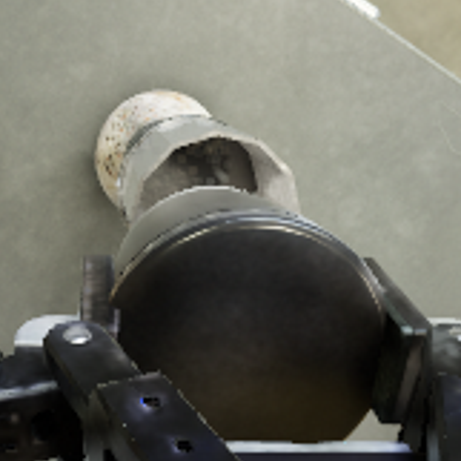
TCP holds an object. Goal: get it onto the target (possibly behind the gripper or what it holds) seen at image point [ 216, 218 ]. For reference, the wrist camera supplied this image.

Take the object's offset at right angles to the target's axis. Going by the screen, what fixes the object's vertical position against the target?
Bring it higher
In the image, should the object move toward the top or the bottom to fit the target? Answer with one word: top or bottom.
top
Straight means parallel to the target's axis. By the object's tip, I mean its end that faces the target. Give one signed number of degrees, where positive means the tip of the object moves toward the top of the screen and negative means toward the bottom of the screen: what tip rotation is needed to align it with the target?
-2.1
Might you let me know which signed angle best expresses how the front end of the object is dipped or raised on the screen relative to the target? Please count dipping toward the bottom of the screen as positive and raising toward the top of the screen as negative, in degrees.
-2.1°
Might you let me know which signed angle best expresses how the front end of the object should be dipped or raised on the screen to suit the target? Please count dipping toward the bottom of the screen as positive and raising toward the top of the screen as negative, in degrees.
+2.1°
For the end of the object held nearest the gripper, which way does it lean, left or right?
left
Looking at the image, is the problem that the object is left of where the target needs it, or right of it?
It's left of it.
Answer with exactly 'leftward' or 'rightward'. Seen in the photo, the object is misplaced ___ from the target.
leftward
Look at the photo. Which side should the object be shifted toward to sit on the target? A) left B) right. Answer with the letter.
B
